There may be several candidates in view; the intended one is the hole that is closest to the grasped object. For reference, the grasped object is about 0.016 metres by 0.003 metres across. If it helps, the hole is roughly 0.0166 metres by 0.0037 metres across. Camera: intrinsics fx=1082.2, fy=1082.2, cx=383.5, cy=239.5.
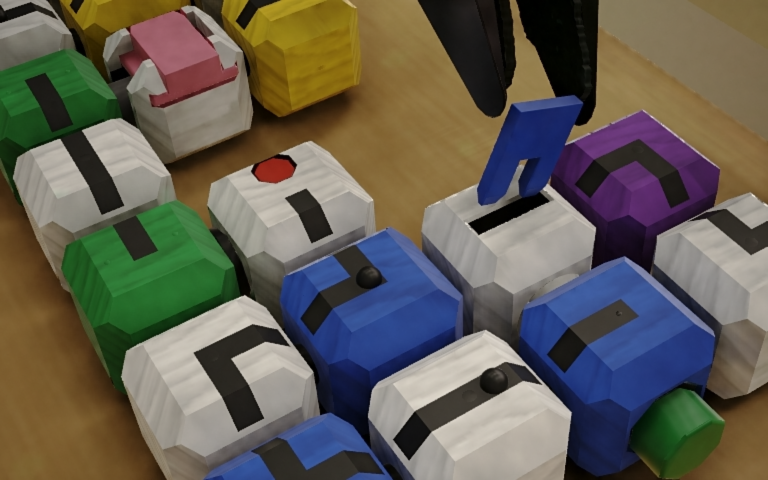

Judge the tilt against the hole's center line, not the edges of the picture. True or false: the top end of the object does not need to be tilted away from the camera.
True
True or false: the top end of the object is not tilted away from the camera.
False
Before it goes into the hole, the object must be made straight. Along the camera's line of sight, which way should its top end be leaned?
Toward the camera
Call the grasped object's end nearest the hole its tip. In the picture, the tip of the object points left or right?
left
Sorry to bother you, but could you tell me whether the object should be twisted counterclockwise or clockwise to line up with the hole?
Clockwise
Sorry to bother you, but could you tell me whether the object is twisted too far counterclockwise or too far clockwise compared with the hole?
Counterclockwise
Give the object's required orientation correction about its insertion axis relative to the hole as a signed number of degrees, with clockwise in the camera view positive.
2.0°
